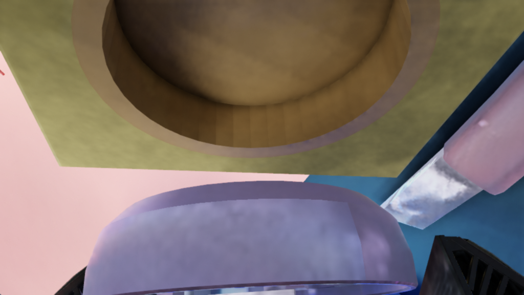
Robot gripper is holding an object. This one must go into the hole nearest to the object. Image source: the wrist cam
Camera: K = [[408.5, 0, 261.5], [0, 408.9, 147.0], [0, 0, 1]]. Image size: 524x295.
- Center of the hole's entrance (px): (258, 67)
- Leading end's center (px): (249, 219)
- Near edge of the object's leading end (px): (244, 178)
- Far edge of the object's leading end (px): (252, 242)
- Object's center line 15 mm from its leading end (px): (252, 292)
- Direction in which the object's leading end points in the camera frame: [-0.05, -0.92, 0.39]
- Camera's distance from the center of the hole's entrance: 9.2 cm
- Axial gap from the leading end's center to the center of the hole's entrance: 28 mm
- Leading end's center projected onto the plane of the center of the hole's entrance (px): (246, 117)
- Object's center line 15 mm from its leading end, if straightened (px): (252, 290)
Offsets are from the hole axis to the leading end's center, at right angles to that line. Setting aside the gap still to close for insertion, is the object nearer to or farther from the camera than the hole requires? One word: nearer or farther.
farther
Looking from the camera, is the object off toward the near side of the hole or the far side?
Far side
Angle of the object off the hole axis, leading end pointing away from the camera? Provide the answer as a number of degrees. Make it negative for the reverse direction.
-10
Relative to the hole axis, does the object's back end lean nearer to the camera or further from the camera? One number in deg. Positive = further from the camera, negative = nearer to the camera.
10
